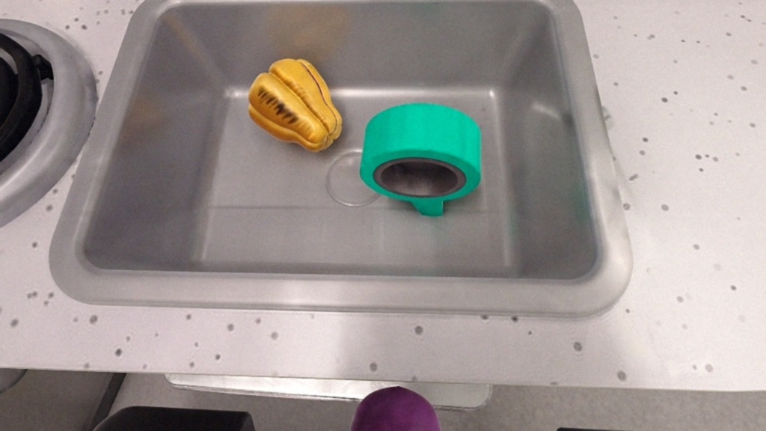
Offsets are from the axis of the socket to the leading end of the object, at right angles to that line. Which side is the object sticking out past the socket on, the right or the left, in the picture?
left
